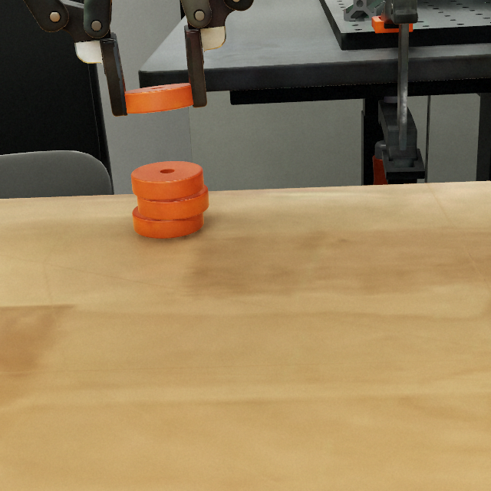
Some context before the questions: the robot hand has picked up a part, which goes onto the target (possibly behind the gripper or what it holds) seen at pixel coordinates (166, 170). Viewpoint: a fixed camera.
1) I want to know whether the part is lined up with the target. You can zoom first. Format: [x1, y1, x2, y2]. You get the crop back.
[70, 70, 220, 220]
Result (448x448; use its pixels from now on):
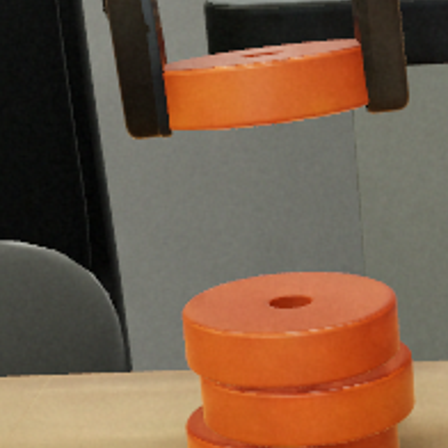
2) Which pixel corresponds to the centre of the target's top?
(289, 301)
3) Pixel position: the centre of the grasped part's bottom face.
(270, 115)
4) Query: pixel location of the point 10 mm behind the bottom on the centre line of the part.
(261, 55)
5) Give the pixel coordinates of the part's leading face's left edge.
(160, 130)
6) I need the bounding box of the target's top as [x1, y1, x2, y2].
[181, 270, 397, 334]
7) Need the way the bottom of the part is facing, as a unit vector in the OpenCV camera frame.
[0.12, 0.96, 0.26]
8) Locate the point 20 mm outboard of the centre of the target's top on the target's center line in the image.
(279, 187)
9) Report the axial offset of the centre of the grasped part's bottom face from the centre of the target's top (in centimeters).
3.22 cm
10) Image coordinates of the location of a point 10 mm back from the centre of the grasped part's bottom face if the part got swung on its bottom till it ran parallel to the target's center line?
(265, 55)
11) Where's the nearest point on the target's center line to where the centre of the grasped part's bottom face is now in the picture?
(273, 115)
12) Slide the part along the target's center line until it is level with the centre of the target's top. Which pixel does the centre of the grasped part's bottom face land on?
(286, 300)
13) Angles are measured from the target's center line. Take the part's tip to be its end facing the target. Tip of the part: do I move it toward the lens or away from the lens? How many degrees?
Away from the lens, 7.2°
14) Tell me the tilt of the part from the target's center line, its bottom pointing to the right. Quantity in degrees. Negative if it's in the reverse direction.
3.4
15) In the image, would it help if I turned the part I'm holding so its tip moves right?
No
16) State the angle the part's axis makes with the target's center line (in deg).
8.0°
